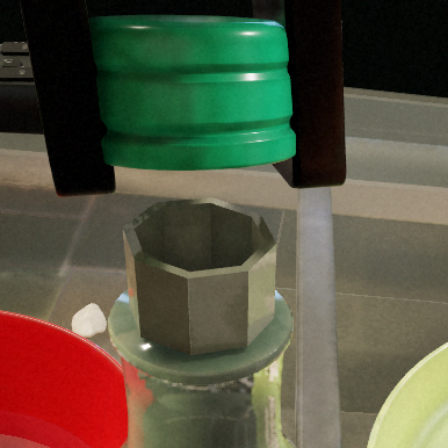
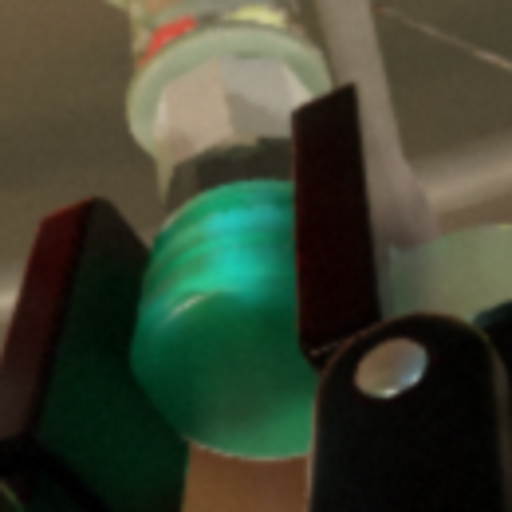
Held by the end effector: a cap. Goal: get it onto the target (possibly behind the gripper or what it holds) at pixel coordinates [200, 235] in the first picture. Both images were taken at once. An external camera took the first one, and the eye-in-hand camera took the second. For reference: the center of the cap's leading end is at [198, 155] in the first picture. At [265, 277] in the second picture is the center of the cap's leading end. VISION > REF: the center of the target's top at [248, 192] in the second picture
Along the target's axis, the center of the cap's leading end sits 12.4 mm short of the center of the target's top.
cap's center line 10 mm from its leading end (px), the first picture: [190, 75]
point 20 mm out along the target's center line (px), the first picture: [196, 101]
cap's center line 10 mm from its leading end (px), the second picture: [264, 334]
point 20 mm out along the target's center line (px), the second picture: [278, 334]
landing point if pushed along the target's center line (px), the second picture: [248, 192]
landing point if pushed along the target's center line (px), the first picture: [200, 235]
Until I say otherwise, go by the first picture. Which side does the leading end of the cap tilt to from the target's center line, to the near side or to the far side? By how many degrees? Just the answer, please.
20° to the near side
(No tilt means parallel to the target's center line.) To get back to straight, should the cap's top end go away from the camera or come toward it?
Toward
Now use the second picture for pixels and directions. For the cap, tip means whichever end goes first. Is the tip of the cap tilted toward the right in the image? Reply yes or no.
yes
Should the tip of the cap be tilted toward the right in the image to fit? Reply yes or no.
no
